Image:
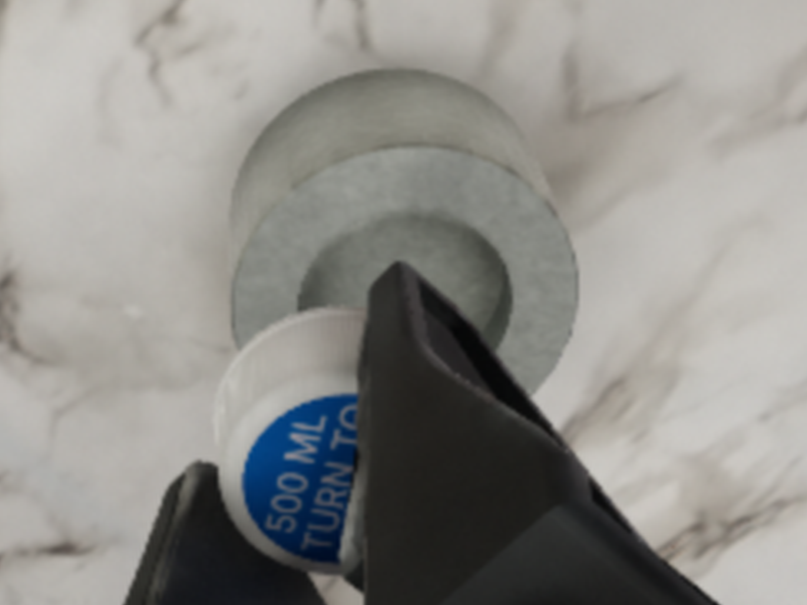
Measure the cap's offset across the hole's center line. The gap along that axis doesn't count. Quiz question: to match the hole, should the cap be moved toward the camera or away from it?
Away from it
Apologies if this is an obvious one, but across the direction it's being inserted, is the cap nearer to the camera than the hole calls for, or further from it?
nearer
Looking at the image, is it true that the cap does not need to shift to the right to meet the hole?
No
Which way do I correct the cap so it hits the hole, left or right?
right
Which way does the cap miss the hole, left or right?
left
